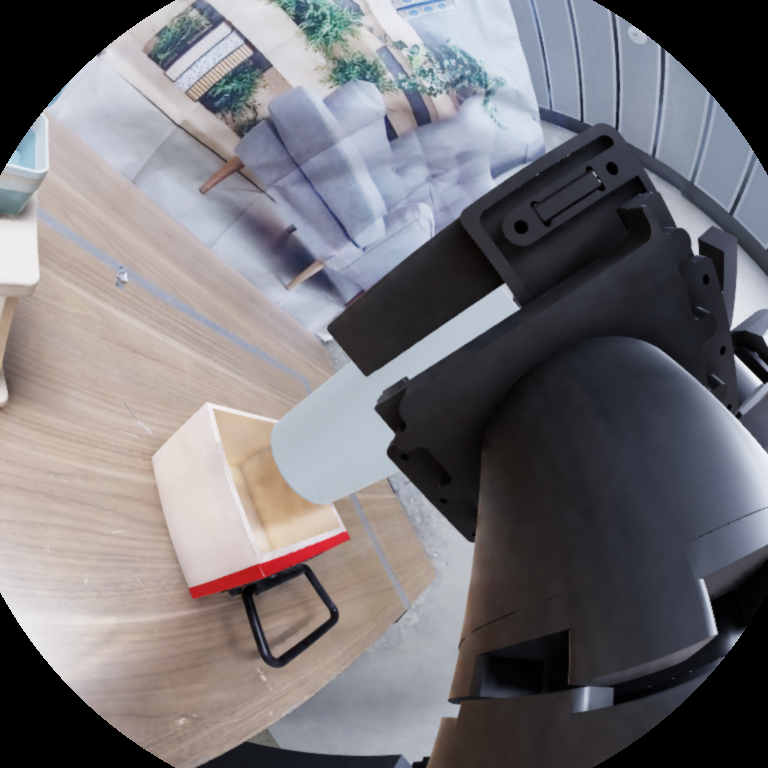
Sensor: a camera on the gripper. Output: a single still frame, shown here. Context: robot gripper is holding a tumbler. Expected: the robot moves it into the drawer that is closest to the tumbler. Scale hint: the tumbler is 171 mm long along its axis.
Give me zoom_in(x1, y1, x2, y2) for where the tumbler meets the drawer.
zoom_in(150, 320, 410, 580)
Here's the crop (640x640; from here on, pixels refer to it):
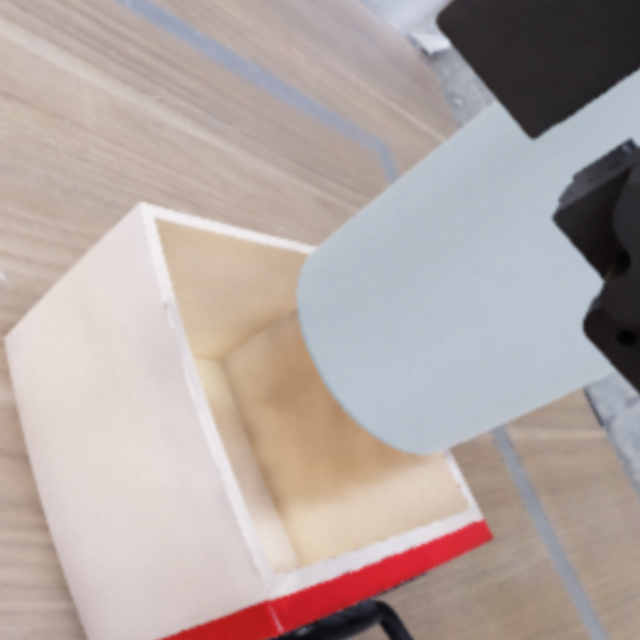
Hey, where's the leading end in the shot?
(382, 347)
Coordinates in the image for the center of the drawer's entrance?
(322, 385)
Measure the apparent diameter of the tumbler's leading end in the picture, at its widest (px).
237
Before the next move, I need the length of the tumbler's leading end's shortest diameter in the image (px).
126
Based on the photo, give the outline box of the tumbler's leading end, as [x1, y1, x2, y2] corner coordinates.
[293, 245, 459, 456]
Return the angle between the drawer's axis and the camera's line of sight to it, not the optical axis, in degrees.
56
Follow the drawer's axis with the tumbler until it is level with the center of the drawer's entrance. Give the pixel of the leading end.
(329, 379)
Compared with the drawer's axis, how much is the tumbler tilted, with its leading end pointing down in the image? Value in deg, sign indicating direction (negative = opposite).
0
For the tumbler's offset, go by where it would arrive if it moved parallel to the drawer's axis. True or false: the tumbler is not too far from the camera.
False
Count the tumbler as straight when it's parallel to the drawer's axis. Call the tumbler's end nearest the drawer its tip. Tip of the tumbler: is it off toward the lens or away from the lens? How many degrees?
Away from the lens, 4°
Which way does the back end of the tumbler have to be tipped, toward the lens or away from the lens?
Away from the lens
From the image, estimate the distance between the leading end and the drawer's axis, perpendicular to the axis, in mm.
5
